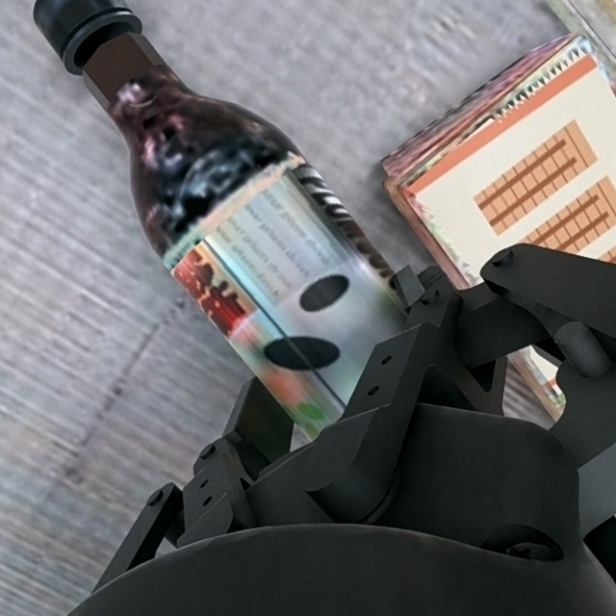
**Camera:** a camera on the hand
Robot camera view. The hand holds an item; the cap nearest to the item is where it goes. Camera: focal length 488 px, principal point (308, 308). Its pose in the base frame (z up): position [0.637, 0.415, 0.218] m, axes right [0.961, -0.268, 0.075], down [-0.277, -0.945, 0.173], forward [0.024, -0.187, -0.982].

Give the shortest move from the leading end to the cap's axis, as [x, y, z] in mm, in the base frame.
[-0.8, -0.4, -14.3]
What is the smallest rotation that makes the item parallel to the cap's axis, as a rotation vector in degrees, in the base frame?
[1, 0, -4]
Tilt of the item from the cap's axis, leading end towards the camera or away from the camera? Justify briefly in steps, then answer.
If it were straight, the item would be seen about 67° from end-on
It's seen about 66° from end-on
Its back end leans 67 - 66 = 1° towards the camera, so its leading end points away from the camera
So: away
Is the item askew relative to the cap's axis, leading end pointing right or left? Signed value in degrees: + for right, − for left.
-4
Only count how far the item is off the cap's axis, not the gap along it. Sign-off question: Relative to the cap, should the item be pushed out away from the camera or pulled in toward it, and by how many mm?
Out away from the camera, 14.4 mm
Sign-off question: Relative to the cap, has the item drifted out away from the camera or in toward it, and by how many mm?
In toward the camera, 14.4 mm
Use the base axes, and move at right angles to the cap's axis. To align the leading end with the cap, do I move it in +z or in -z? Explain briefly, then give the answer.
Move right ≈ 0.1 mm, along [0.94, 0.32, -0.07]
Move away from the camera ≈ 14.4 mm, along [-0.06, -0.03, -1.00]
z: 0.1 × -0.07 + 14.4 × -1.0 = -14.4 mm
So: -z
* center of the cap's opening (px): (104, 46)
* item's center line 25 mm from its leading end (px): (165, 123)
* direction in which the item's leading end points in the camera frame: [-0.62, -0.77, -0.15]
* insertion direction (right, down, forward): [-0.56, -0.81, -0.18]
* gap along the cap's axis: 11.4 mm
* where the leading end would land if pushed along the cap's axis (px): (91, 28)
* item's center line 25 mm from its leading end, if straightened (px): (161, 127)
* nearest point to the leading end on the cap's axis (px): (125, 75)
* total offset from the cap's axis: 14.4 mm
